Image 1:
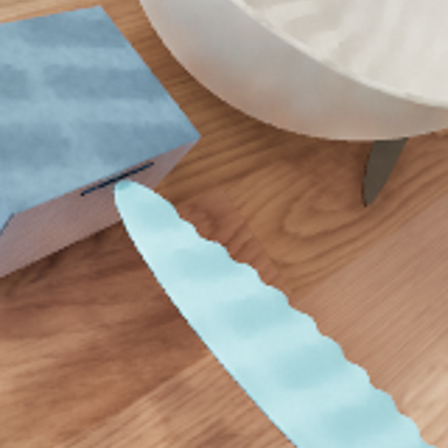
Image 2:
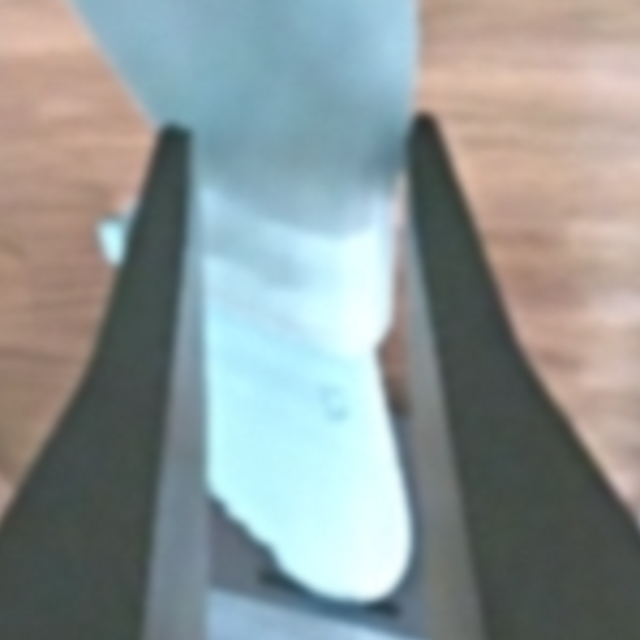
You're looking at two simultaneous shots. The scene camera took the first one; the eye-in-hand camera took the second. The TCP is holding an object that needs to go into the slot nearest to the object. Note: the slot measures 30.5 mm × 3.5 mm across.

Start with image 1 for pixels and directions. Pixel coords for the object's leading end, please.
(121, 181)

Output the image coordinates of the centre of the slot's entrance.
(119, 177)

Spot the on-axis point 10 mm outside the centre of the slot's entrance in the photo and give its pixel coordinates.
(139, 205)

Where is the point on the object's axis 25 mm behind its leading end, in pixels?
(175, 244)

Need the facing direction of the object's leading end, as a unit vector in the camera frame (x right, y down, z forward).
[-0.60, -0.66, 0.45]

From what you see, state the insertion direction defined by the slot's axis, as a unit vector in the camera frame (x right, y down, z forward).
[-0.58, -0.78, 0.23]

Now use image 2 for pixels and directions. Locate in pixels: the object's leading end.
(327, 590)

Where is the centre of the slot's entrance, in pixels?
(327, 593)

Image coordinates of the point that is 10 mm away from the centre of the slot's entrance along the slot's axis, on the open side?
(323, 570)

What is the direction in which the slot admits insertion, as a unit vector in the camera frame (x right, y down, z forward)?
[0.10, 0.63, 0.77]

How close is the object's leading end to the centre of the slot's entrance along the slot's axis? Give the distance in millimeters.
1.2 mm

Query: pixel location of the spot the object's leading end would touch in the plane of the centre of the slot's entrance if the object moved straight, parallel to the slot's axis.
(328, 593)

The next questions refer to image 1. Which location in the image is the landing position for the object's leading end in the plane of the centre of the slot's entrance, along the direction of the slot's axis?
(119, 178)

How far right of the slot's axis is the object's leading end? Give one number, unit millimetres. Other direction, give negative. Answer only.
-0.1

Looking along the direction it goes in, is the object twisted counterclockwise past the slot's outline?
No.

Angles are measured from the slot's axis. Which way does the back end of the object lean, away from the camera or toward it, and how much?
Toward the camera, 13.9 degrees.

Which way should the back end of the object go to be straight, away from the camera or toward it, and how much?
Away from the camera, 13.9 degrees.

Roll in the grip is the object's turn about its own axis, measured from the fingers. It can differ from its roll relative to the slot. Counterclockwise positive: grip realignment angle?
+22.7°

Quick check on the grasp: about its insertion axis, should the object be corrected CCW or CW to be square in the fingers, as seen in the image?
CCW

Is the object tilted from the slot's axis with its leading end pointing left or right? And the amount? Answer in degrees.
4.4° left

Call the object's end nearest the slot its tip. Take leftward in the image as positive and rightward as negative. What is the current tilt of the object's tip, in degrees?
4.4°

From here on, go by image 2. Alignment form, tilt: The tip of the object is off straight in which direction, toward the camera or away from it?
The tip is off straight by 14.6° away from the camera.

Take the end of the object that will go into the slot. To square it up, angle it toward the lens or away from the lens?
Toward the lens
